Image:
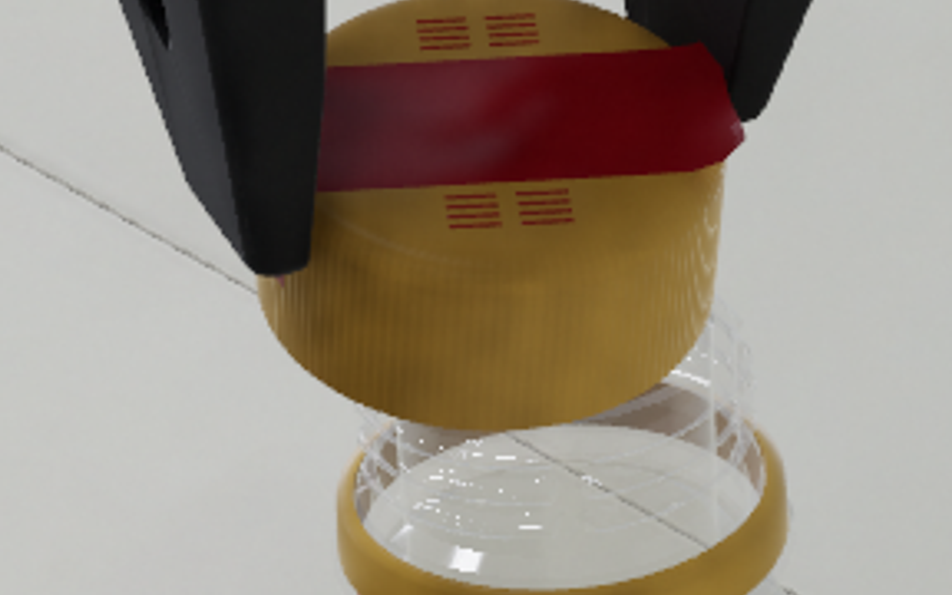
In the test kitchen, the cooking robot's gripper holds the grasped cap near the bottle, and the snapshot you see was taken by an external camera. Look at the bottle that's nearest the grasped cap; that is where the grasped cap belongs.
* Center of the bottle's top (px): x=549, y=331
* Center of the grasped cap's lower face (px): x=483, y=274
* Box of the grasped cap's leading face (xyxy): [255, 128, 713, 431]
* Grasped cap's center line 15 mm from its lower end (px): x=494, y=92
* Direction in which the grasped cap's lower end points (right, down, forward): [0.05, 0.67, 0.74]
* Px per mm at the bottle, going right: 15.0
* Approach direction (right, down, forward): [0.14, 0.81, 0.56]
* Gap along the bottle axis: 0.81 cm
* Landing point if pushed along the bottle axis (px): x=492, y=380
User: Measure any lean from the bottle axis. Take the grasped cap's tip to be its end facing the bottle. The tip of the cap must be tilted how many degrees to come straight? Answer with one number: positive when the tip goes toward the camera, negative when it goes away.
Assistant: +12.6°
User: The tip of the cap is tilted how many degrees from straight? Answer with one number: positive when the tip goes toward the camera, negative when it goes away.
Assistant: -12.6°
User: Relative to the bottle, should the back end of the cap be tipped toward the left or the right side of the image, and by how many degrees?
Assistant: Toward the left side, 6.0 degrees
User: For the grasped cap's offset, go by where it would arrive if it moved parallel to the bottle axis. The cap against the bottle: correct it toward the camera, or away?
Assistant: away
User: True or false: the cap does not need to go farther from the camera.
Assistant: False
